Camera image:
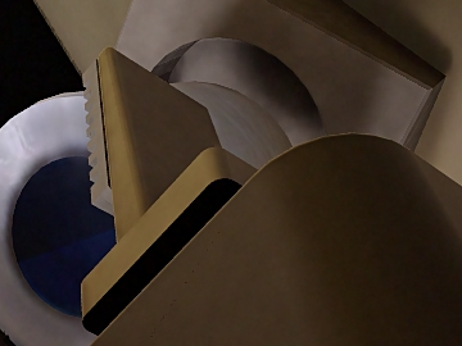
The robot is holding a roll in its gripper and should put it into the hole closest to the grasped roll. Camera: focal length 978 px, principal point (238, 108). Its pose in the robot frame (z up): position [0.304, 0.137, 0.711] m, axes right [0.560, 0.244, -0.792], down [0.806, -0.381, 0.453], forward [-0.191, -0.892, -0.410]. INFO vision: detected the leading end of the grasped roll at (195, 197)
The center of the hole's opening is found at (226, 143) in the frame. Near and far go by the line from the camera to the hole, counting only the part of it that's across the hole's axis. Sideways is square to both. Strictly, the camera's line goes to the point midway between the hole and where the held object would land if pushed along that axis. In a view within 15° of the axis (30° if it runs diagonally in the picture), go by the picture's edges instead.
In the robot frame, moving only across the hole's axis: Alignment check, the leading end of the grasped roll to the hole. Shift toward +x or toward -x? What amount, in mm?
-x, 7 mm

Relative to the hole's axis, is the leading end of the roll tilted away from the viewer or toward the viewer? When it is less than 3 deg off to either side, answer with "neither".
away

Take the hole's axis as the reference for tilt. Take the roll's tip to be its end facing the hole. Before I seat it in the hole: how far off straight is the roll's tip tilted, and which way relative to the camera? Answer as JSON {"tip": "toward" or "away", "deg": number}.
{"tip": "away", "deg": 9}

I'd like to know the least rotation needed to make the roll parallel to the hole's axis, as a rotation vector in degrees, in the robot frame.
[10, 4, -5]

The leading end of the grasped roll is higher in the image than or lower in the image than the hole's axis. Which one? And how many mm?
lower, 7 mm

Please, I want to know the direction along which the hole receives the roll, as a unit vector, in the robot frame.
[-0.13, -0.58, -0.80]
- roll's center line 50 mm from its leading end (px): (89, 234)
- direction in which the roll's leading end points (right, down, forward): [0.37, -0.06, 0.93]
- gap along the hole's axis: 26 mm
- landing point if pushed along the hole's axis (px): (240, 165)
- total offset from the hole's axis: 7 mm
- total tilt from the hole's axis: 12 deg
